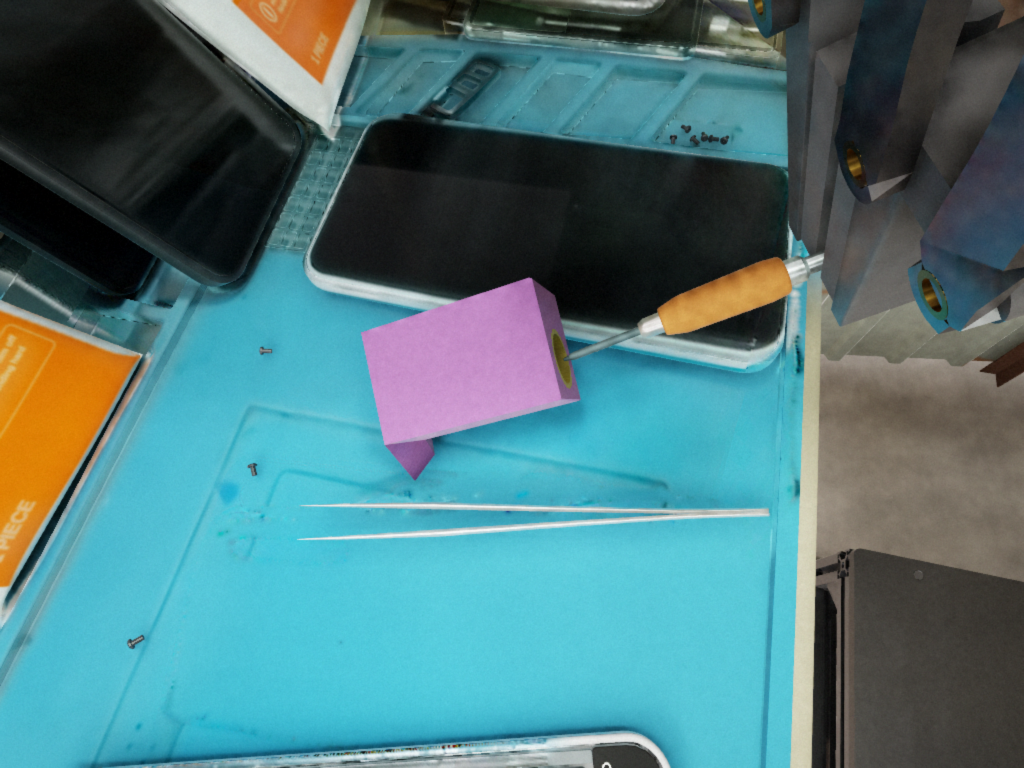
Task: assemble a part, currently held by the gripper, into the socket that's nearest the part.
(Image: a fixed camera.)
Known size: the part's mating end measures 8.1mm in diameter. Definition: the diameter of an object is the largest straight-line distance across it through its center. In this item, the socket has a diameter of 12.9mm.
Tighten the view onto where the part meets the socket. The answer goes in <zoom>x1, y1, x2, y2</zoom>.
<zoom>510, 260, 690, 440</zoom>
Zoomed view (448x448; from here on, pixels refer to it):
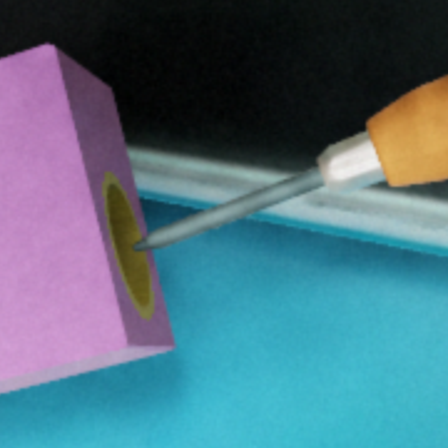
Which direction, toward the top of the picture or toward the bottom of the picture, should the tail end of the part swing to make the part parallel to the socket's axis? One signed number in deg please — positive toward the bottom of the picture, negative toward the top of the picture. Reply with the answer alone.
6
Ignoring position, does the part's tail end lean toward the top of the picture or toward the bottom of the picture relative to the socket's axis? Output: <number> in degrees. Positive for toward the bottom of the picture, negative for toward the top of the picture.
-6
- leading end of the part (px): (132, 248)
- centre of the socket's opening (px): (129, 245)
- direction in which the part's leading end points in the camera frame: [-0.90, 0.34, 0.28]
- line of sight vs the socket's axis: 78 degrees
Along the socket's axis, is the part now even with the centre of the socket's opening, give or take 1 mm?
yes
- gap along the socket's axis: 0.3 mm
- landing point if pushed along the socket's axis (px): (130, 249)
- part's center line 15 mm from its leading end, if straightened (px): (280, 208)
